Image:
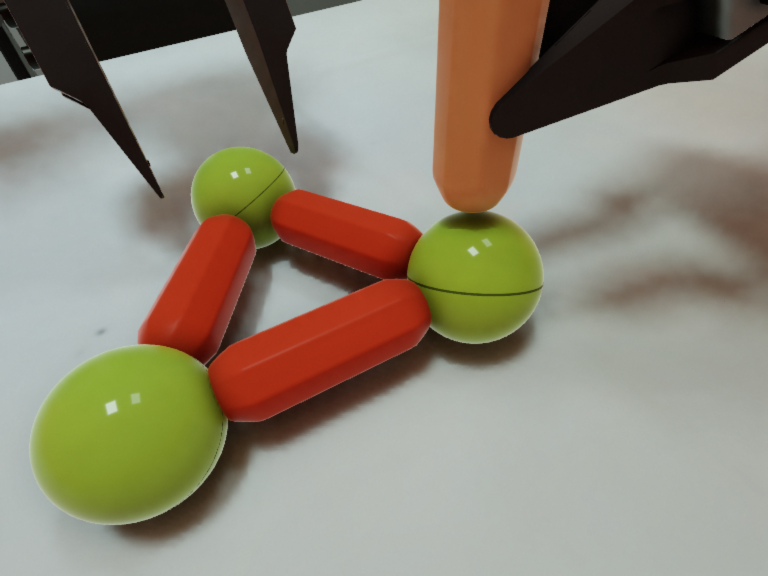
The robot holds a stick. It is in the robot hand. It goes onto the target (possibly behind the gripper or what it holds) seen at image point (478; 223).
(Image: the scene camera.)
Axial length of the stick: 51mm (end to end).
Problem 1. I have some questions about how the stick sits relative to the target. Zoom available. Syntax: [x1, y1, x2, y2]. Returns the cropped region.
[270, 0, 580, 310]
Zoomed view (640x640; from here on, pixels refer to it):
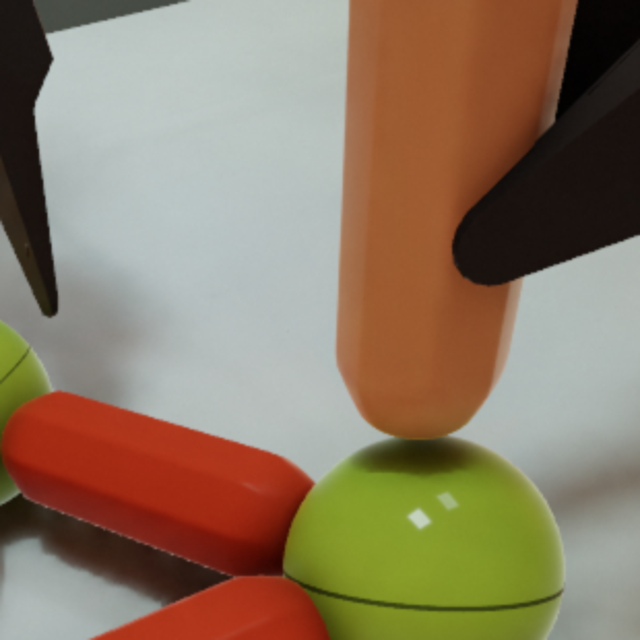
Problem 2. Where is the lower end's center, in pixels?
[414, 411]
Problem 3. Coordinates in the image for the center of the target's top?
[430, 462]
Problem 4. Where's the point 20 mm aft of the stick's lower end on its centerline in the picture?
[434, 238]
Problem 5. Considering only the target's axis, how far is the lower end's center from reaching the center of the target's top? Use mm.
2.7 mm
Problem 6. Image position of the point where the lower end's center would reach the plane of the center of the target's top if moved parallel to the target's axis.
[412, 430]
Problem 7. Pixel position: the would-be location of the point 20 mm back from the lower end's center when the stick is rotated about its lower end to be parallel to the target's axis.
[428, 240]
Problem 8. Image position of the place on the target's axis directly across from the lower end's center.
[432, 442]
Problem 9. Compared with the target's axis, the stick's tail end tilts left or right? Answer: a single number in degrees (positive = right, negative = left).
2
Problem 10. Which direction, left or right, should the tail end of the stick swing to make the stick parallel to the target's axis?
Left
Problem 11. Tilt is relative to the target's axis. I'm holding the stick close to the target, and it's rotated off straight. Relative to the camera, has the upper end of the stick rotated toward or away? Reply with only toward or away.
away
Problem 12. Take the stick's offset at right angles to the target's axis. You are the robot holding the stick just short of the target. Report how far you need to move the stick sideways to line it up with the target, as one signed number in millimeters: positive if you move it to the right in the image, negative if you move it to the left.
+2.4 mm
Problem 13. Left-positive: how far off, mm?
2.4 mm
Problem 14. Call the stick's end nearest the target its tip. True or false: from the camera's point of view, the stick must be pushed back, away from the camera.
False
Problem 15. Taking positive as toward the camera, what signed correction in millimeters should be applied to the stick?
+6.0 mm
